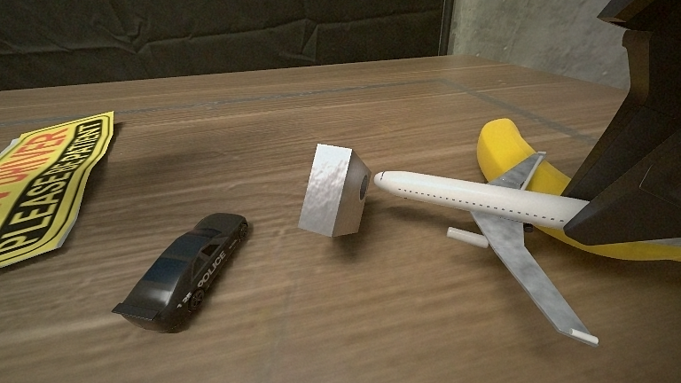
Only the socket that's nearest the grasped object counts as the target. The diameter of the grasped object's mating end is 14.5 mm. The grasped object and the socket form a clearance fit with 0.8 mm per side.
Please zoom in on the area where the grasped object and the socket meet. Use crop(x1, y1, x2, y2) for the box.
crop(320, 130, 430, 240)
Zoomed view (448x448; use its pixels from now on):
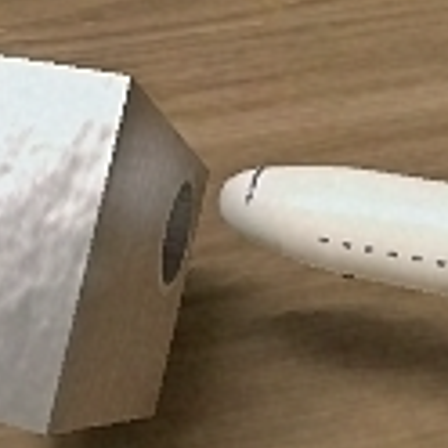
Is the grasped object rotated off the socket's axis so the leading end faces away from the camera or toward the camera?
away
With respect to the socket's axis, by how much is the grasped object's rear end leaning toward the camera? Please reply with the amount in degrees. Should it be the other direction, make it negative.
+6
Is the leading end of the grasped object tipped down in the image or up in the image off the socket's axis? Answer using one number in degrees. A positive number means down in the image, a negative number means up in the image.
0
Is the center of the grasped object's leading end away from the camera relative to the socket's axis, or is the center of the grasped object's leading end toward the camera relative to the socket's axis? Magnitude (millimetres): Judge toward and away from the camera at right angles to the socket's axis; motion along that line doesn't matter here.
Unclear from this view: probably between 2.0 mm away and 13.0 mm away. A closer look or another angle would help.
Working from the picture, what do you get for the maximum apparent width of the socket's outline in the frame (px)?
107 px
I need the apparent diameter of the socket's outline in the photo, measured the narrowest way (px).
24 px
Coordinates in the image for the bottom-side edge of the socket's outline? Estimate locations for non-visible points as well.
[167, 285]
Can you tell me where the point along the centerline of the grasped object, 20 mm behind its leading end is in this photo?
[347, 221]
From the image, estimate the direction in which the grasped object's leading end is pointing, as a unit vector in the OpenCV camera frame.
[-0.89, -0.20, 0.40]
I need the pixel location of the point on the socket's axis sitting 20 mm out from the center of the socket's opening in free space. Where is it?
[311, 260]
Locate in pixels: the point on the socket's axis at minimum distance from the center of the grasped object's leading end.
[200, 237]
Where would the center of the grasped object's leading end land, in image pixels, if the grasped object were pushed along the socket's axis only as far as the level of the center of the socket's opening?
[195, 192]
